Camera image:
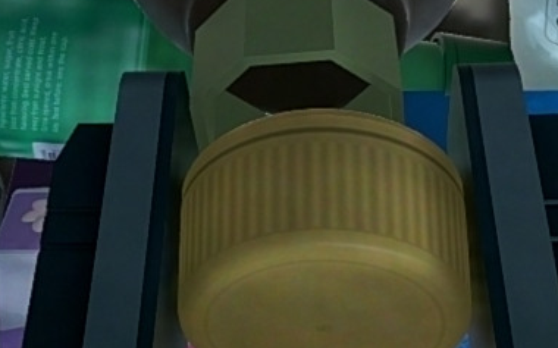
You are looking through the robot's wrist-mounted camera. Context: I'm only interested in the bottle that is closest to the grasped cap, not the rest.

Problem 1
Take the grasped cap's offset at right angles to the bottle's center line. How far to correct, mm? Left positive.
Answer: 2 mm

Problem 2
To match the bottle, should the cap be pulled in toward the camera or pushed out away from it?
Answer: Pulled in

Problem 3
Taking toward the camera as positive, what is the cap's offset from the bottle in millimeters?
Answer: -3 mm

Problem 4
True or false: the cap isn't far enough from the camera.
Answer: False

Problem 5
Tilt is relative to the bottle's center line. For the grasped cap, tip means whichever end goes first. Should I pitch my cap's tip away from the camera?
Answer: Yes.

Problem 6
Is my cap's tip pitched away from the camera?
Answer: No.
